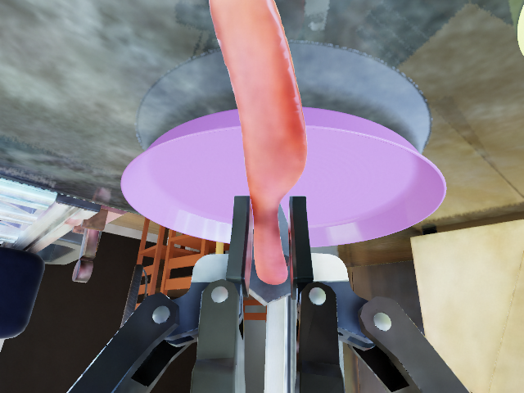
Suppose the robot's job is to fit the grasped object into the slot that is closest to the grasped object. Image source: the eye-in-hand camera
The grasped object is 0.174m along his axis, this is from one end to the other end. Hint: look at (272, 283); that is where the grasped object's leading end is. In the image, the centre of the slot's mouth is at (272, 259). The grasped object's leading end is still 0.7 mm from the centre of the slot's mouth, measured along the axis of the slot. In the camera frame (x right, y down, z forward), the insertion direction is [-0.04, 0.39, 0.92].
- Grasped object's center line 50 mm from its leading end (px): (271, 246)
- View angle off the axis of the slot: 12°
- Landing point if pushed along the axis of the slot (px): (272, 283)
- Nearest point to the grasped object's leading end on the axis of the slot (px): (272, 259)

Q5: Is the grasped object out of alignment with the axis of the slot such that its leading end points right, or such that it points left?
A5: Right

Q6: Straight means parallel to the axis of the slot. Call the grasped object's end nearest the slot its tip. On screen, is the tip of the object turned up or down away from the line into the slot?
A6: down

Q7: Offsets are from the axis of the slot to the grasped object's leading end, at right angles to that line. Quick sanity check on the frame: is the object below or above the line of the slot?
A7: Below
